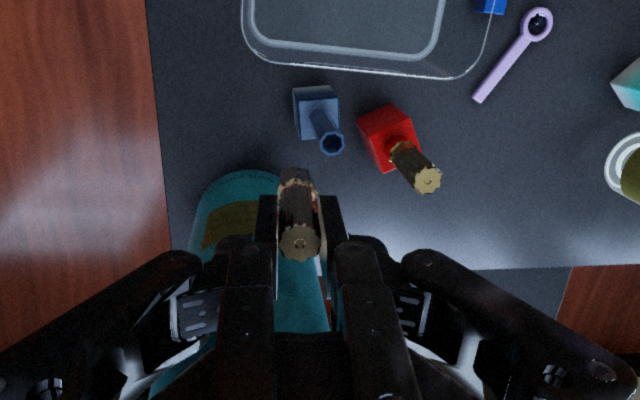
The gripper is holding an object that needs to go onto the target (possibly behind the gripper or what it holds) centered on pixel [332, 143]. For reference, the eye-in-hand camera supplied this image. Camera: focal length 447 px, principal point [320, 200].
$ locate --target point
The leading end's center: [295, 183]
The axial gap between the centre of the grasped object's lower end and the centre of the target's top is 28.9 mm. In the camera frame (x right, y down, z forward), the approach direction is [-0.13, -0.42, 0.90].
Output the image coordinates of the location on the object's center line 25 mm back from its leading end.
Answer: [297, 207]
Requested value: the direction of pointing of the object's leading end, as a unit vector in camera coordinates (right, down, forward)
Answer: [-0.08, -0.43, 0.90]
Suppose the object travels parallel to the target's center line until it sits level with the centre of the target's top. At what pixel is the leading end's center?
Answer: [290, 161]
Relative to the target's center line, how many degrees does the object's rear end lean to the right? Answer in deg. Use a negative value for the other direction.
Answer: -3
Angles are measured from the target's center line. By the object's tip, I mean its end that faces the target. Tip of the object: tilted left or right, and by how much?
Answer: Right by 3°
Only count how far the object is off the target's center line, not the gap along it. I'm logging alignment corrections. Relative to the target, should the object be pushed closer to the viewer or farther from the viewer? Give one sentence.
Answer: It should be pushed closer to the viewer.
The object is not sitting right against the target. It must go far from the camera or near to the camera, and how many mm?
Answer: Near to the camera, by 2 mm.
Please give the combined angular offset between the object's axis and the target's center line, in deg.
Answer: 3 degrees
